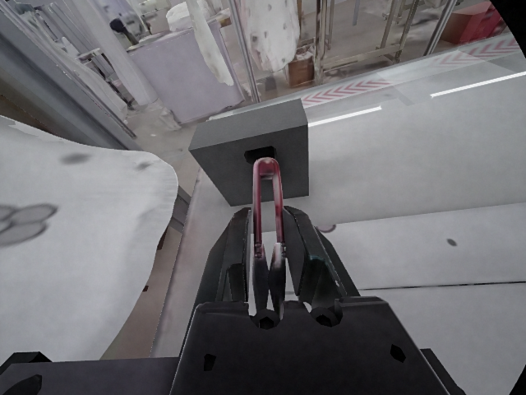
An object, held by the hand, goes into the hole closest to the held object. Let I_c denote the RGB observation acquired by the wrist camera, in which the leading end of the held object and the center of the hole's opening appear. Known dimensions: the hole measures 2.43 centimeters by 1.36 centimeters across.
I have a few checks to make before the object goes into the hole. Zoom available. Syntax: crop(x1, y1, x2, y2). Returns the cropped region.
crop(190, 100, 340, 250)
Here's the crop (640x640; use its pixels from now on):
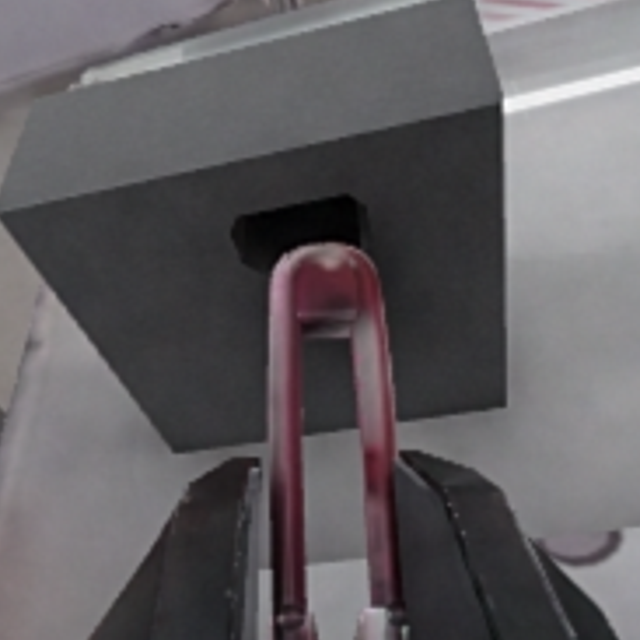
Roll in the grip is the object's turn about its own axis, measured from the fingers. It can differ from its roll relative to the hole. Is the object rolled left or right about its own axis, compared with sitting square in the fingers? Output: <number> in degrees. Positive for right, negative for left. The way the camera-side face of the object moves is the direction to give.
-0.6
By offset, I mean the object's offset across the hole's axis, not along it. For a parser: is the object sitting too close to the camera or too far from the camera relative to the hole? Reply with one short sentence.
It is too far from the camera.
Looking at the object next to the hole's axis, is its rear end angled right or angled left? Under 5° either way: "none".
none
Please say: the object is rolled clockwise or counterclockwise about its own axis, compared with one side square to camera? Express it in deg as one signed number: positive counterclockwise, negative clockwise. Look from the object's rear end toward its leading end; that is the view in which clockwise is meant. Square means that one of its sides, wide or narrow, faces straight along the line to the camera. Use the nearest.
-2.8
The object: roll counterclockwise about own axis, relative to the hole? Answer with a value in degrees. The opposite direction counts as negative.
-13.5
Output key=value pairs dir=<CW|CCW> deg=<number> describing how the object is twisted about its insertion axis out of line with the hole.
dir=CW deg=13.5
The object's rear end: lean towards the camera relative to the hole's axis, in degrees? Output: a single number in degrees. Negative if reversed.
-11.3
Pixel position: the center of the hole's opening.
(301, 235)
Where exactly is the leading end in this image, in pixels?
(324, 251)
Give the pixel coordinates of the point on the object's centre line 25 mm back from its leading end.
(329, 376)
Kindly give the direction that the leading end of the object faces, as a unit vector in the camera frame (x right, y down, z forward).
[-0.02, -0.91, 0.41]
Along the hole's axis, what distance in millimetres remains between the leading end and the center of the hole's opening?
1.3 mm
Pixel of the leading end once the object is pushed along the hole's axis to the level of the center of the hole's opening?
(324, 246)
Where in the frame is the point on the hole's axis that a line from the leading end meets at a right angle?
(301, 240)
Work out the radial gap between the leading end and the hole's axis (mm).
4.7
